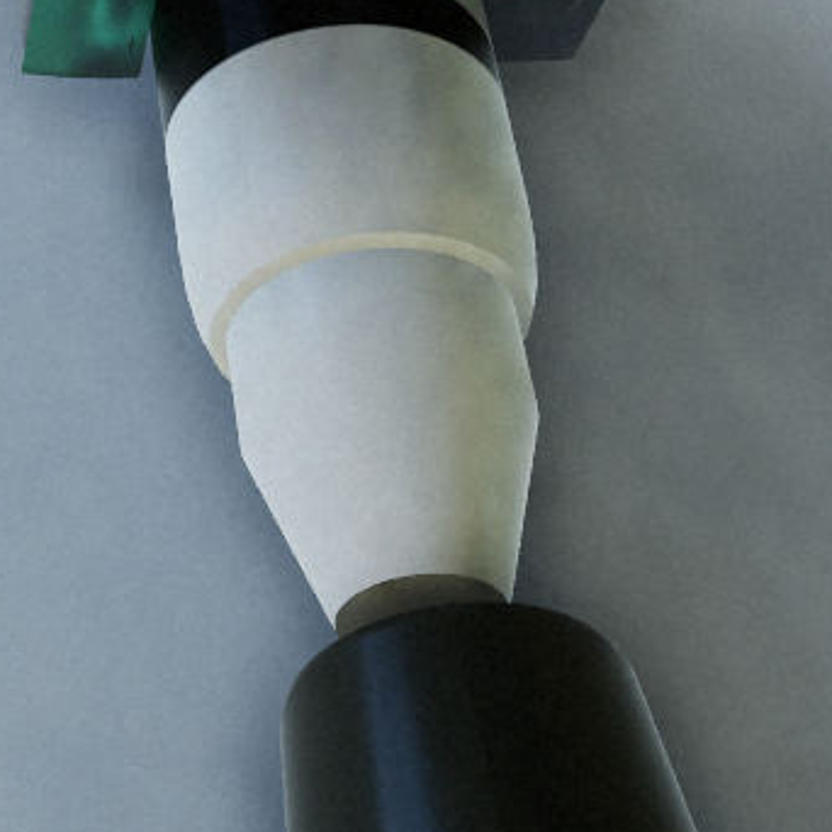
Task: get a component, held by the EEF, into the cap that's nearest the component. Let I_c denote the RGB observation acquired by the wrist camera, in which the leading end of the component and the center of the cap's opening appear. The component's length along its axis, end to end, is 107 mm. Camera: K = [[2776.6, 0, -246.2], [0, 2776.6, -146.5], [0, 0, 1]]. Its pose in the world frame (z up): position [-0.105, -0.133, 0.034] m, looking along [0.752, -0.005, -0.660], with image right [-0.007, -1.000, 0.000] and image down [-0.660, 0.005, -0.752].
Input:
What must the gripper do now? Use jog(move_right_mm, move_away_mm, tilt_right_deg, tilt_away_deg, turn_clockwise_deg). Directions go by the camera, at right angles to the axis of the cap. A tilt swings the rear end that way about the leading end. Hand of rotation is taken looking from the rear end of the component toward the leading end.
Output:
jog(0.7, 2.3, -2, 4, 0)

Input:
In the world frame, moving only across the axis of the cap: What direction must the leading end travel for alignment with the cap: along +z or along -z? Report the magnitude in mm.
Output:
-z, 2 mm

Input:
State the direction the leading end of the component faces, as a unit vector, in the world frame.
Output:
[-1.00, 0.01, -0.07]

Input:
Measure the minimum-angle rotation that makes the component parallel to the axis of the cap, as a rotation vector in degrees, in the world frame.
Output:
[0, 5, 1]

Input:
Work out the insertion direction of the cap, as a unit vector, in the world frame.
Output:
[-1.00, 0.00, 0.01]

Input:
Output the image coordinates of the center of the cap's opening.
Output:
(455, 700)

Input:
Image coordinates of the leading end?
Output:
(421, 618)

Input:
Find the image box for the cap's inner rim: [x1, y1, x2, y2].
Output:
[295, 609, 616, 786]

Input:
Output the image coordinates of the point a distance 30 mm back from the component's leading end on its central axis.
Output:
(330, 114)

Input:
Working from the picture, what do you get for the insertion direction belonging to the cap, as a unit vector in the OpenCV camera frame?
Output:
[0.01, 0.65, -0.76]

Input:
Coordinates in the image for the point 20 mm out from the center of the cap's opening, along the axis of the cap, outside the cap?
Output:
(378, 357)

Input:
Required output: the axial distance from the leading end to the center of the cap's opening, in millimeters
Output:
3 mm

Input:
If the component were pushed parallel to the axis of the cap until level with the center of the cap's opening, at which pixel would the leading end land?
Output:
(434, 676)
